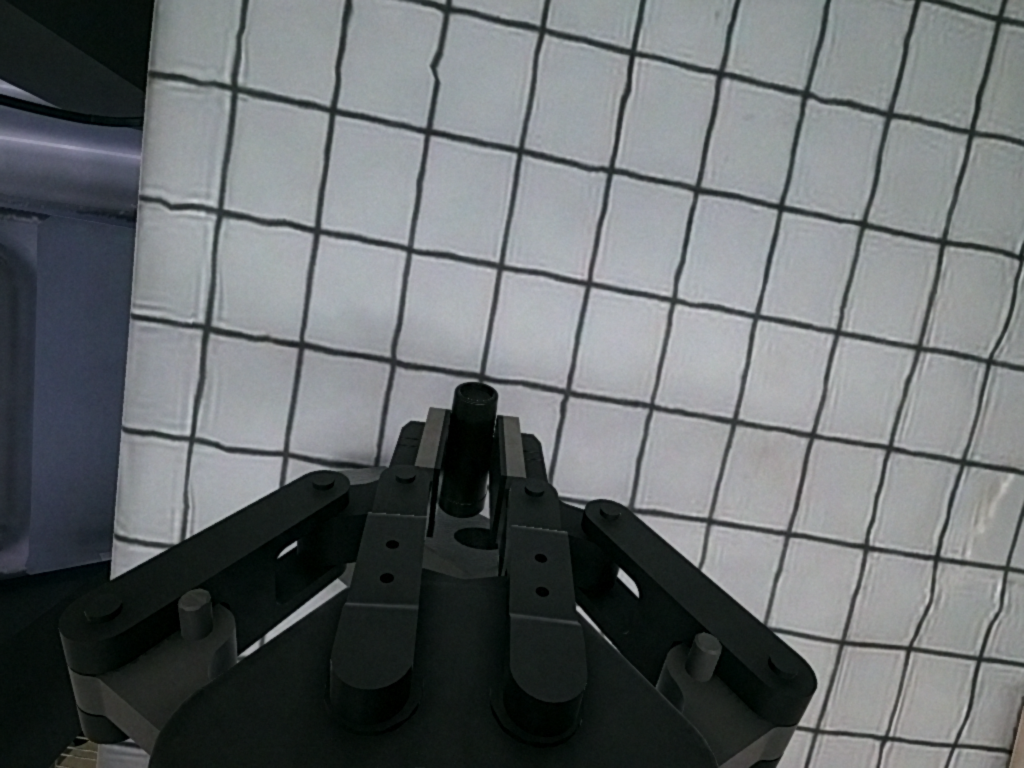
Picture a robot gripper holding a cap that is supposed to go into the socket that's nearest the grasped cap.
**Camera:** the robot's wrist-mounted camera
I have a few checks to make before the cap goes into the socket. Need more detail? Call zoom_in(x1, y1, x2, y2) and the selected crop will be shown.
zoom_in(300, 330, 570, 600)
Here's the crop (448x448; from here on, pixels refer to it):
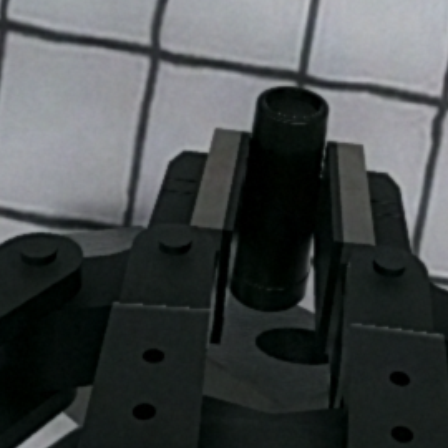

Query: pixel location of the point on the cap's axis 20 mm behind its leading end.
(278, 207)

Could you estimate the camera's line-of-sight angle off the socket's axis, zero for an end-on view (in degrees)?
68

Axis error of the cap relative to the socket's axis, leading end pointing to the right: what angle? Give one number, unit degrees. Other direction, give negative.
-1

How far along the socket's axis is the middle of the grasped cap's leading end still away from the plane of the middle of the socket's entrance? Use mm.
7.4 mm

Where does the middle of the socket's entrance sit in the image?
(300, 345)

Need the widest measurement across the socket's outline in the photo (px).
91

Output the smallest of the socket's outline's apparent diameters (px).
36

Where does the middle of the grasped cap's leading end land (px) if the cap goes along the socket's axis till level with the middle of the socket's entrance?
(262, 321)

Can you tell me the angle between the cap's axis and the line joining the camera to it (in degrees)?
50

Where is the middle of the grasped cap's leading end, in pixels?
(267, 287)

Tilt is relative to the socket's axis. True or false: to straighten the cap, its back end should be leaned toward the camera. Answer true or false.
false

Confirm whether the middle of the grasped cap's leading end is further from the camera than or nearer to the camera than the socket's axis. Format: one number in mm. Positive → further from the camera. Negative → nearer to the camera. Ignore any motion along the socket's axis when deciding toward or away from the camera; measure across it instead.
+10.2

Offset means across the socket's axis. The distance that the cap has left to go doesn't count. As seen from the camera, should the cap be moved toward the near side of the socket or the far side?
near

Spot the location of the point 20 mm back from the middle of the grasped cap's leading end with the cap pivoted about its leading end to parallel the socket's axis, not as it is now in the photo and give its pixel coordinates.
(279, 192)

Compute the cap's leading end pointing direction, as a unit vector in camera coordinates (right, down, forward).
[-0.15, 0.87, 0.46]
